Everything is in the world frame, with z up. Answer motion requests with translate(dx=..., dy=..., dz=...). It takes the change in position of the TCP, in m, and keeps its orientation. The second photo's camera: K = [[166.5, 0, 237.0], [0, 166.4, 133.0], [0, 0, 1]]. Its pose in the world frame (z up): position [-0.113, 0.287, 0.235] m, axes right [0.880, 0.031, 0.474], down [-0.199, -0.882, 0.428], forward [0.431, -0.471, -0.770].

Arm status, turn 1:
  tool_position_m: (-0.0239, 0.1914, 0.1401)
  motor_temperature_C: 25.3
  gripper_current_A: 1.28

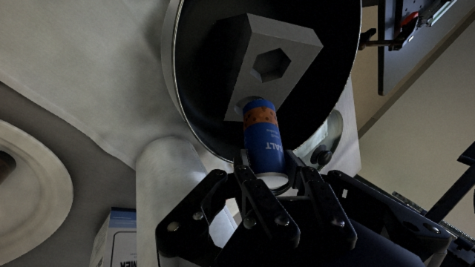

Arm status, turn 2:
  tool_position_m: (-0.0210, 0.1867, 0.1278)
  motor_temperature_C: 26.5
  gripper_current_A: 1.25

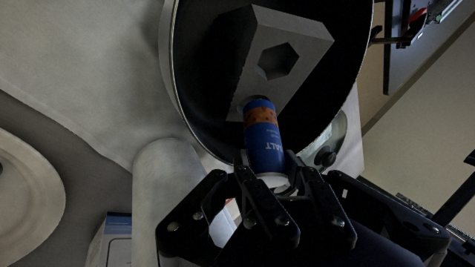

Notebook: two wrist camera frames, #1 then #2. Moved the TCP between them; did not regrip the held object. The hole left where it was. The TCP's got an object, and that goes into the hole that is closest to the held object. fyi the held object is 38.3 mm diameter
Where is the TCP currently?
(-0.0210, 0.1867, 0.1278)
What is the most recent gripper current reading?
1.25 A
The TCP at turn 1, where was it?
(-0.0239, 0.1914, 0.1401)
